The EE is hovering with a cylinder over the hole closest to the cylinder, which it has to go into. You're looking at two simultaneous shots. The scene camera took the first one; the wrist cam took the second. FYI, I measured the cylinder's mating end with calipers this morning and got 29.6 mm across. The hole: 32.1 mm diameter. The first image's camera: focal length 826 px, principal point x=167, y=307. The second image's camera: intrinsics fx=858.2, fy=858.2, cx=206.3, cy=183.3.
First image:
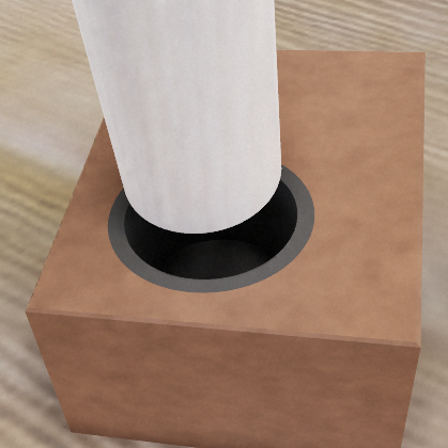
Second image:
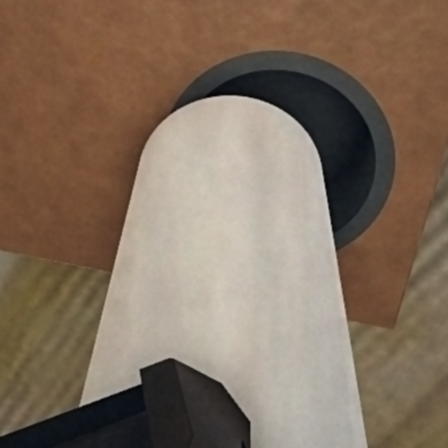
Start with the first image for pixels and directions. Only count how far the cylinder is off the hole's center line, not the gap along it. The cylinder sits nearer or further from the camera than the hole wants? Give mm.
Further, 7.1 mm.
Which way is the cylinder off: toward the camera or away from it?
Away from the camera, 7.1 mm.
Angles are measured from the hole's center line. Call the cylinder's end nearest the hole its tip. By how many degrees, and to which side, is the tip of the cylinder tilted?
2° to the right
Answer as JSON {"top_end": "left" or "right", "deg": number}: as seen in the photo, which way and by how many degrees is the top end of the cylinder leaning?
{"top_end": "left", "deg": 2}
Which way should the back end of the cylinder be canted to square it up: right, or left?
It should be canted right.
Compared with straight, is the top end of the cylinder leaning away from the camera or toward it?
Toward
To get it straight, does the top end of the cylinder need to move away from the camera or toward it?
Away
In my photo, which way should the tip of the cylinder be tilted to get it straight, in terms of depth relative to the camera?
Toward the camera
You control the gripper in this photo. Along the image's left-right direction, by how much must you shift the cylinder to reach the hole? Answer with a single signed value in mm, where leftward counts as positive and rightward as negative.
-0.7 mm
